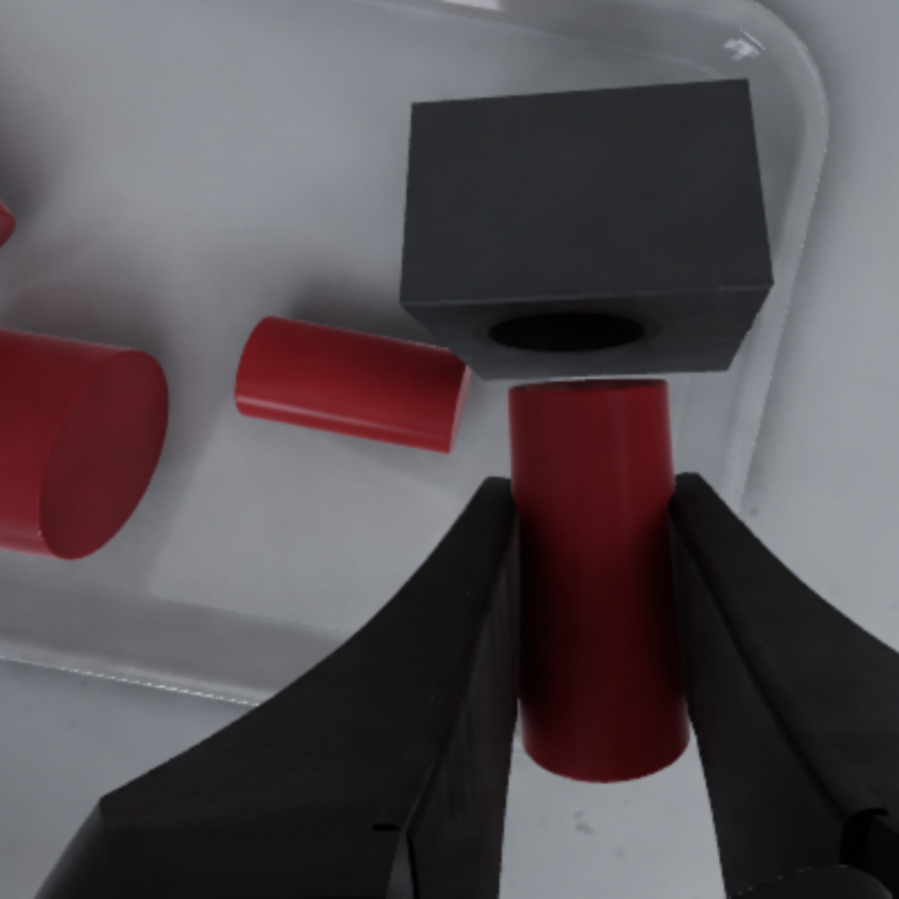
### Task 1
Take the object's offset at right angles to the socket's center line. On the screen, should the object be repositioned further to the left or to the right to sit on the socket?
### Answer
It should be repositioned further to the left.
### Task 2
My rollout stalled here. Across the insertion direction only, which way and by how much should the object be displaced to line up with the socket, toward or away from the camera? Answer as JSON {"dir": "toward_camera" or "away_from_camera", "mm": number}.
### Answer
{"dir": "away_from_camera", "mm": 2.9}
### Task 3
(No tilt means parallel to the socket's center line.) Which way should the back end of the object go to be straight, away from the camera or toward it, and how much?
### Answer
Toward the camera, 14 degrees.
